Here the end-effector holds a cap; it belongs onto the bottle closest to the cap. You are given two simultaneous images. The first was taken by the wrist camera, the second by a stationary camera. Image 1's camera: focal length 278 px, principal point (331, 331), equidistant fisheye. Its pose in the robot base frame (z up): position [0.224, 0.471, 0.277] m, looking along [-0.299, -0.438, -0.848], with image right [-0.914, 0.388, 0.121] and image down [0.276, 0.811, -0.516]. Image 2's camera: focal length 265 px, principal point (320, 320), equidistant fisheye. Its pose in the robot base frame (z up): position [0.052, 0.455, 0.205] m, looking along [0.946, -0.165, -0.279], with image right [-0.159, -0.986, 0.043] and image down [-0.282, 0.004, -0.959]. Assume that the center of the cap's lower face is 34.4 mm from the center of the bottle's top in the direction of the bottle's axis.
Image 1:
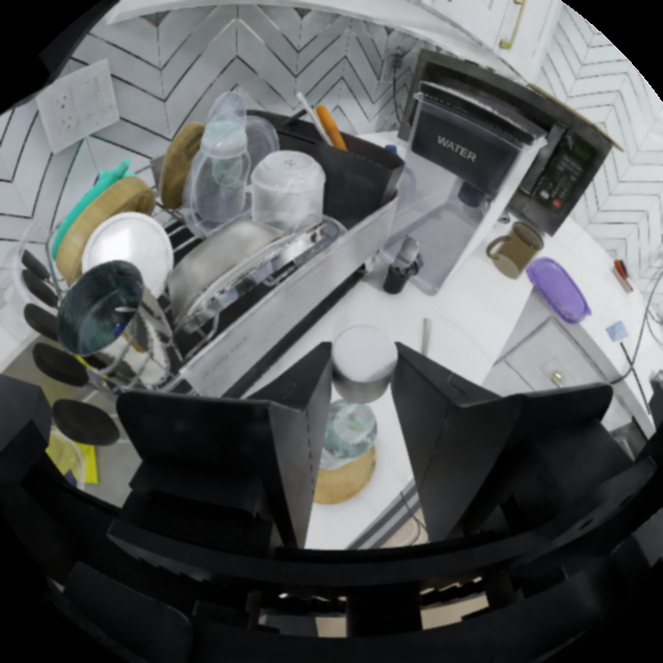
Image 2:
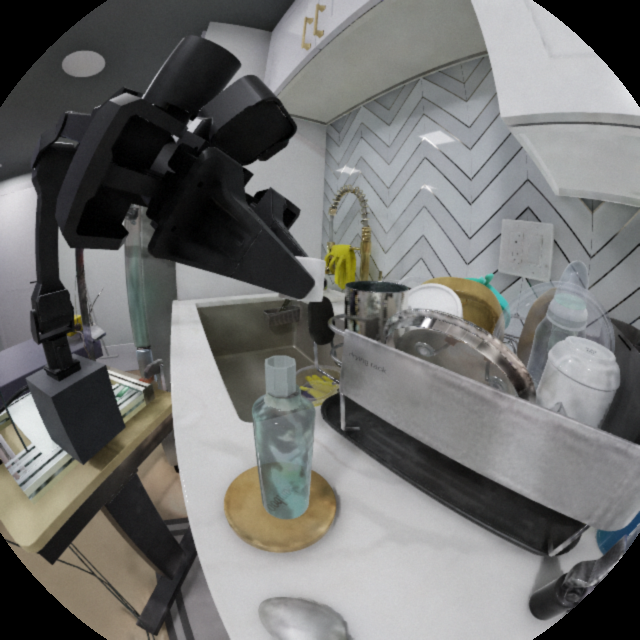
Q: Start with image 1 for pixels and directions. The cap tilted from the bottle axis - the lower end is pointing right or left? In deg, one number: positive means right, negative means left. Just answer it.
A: 9
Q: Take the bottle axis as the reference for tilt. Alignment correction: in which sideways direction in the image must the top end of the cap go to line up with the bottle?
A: Right
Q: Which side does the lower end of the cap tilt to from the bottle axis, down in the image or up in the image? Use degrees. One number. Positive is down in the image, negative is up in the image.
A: 2
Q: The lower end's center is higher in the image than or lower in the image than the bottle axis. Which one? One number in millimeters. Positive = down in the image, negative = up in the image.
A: -8.7
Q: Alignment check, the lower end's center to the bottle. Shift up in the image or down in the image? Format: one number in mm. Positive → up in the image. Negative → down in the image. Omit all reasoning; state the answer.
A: -8.7
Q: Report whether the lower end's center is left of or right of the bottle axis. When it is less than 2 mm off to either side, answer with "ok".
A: Left
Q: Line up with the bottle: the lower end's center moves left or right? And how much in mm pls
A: Right, 6.4 mm
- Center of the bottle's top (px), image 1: (359, 418)
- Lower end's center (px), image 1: (360, 376)
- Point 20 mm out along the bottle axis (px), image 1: (368, 407)
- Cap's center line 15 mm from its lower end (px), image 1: (363, 359)
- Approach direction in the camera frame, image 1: [-0.12, 0.52, 0.85]
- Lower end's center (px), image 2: (300, 299)
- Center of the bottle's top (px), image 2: (280, 361)
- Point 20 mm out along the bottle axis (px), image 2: (279, 327)
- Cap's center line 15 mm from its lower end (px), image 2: (303, 270)
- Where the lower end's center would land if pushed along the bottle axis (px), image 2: (298, 359)
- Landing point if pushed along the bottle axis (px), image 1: (346, 401)
